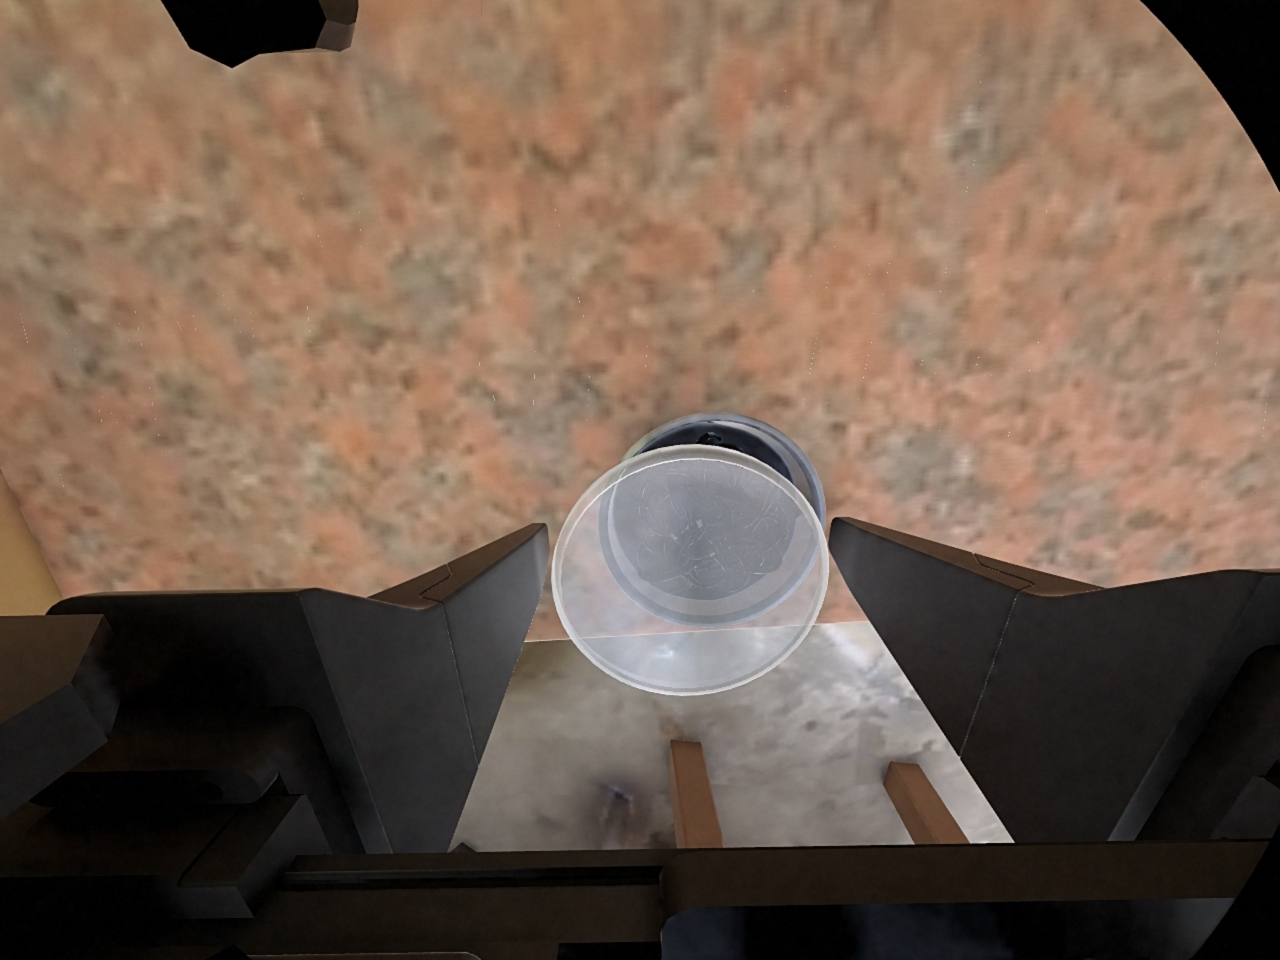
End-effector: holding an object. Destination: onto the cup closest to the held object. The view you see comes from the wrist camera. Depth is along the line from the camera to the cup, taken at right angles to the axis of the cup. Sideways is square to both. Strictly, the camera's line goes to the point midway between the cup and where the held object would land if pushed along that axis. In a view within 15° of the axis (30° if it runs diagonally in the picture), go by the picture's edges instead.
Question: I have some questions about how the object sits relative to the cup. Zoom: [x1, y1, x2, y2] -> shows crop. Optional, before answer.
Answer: [410, 370, 940, 900]
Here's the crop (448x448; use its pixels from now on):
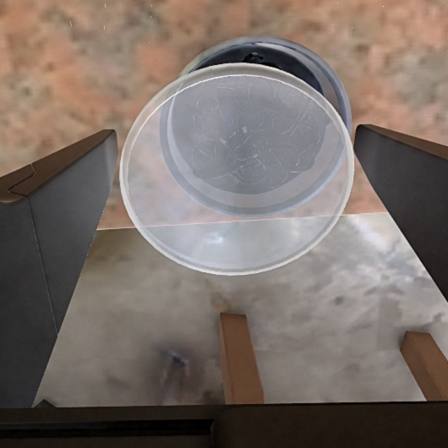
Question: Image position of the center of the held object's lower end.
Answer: [234, 173]
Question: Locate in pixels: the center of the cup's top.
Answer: [255, 133]
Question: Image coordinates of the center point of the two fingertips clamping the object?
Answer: [233, 141]
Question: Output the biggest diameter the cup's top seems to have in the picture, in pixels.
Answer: 195 px
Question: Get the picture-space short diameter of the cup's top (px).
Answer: 180 px
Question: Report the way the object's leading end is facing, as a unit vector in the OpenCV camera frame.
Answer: [-0.01, -0.29, 0.96]
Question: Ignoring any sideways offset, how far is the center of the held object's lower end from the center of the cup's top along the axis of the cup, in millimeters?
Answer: 16 mm
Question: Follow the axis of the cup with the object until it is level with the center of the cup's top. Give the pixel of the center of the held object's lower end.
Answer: [229, 154]
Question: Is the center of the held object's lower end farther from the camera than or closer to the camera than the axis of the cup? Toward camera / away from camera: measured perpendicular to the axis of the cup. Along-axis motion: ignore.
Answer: farther
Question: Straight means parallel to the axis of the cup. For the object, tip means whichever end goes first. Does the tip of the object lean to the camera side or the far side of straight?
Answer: It leans to the camera side, by 3°.
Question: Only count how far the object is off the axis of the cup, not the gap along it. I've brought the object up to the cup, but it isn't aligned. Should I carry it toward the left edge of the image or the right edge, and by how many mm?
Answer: The right edge, 13 mm
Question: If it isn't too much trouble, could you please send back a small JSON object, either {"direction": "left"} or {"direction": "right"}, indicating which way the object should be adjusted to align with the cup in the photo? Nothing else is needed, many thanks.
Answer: {"direction": "right"}
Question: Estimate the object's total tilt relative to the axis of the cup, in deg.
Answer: 3°
